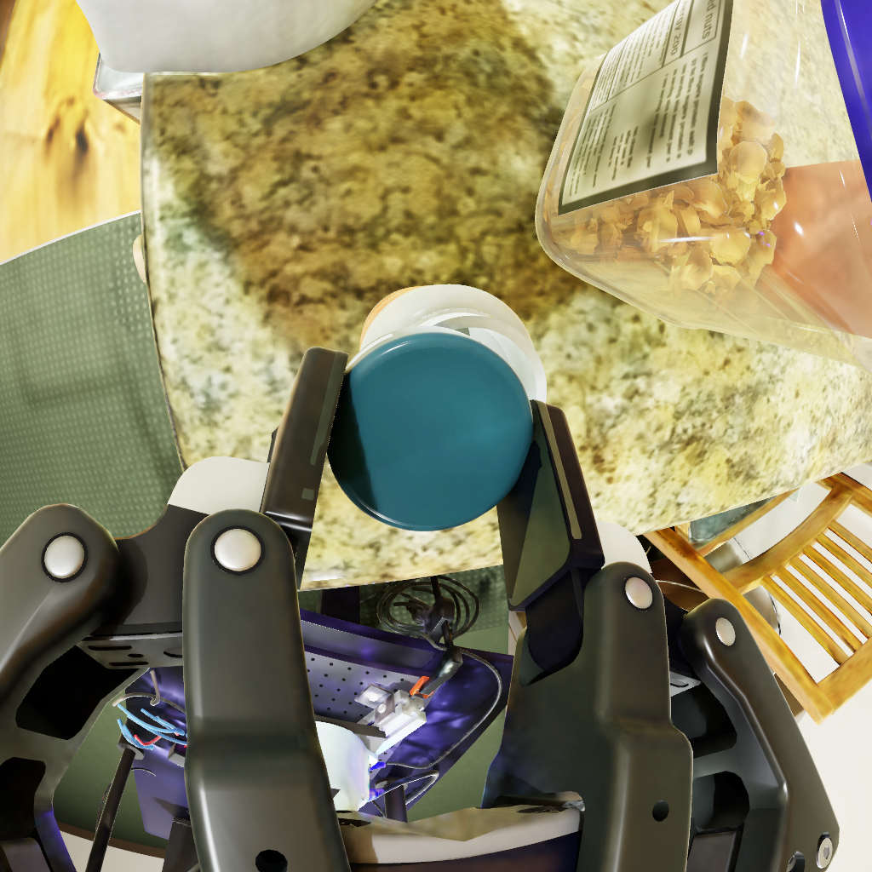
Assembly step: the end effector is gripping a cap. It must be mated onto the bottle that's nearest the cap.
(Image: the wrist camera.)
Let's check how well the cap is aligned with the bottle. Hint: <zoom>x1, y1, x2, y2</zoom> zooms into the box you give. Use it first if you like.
<zoom>210, 230, 610, 630</zoom>
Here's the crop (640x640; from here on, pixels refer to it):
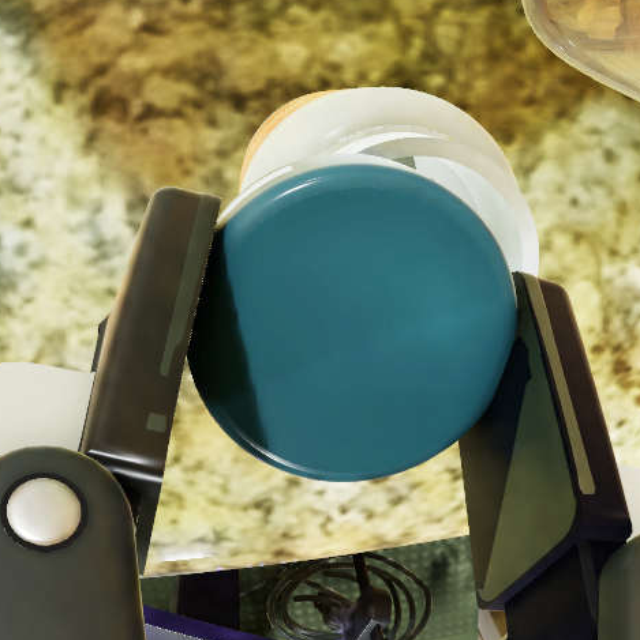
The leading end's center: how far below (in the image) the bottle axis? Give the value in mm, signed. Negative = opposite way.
+2.9
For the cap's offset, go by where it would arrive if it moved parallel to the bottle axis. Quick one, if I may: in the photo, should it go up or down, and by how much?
Up, 2.9 mm
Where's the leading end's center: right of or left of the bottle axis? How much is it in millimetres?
left, 11.2 mm
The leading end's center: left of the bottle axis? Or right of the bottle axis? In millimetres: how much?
left, 11.2 mm
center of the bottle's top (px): (417, 268)
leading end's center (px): (341, 302)
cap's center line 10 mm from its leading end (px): (353, 328)
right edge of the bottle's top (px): (540, 265)
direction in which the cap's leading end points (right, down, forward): [-0.16, -0.33, 0.93]
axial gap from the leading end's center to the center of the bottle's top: 5.1 mm
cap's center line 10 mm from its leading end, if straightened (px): (353, 327)
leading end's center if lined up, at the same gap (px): (426, 277)
